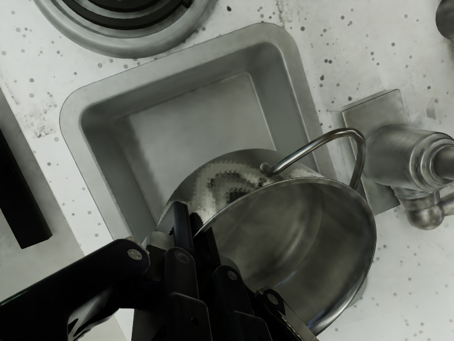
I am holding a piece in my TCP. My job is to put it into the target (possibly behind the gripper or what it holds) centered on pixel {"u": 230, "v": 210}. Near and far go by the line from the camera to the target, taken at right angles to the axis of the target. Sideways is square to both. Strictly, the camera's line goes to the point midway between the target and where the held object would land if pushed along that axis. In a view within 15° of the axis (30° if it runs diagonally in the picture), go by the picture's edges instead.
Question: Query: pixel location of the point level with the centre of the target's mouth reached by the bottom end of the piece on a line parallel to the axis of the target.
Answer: (230, 209)
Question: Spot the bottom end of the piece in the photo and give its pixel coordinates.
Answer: (237, 222)
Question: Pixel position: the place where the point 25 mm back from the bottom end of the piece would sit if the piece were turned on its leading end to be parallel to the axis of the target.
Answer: (244, 235)
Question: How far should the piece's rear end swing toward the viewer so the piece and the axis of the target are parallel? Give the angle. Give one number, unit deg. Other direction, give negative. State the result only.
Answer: 20
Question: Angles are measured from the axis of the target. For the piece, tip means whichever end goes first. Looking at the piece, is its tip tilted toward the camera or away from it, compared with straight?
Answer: toward
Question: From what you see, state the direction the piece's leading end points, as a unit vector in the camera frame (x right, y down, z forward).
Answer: [-0.35, -0.41, 0.84]
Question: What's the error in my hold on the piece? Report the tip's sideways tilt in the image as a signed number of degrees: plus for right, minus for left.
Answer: -4°
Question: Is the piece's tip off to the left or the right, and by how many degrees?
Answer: The left, 4°
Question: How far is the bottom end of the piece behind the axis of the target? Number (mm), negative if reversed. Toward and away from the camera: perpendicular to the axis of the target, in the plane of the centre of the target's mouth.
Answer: -0.3
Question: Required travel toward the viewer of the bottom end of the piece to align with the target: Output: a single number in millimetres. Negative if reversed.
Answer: -0.3
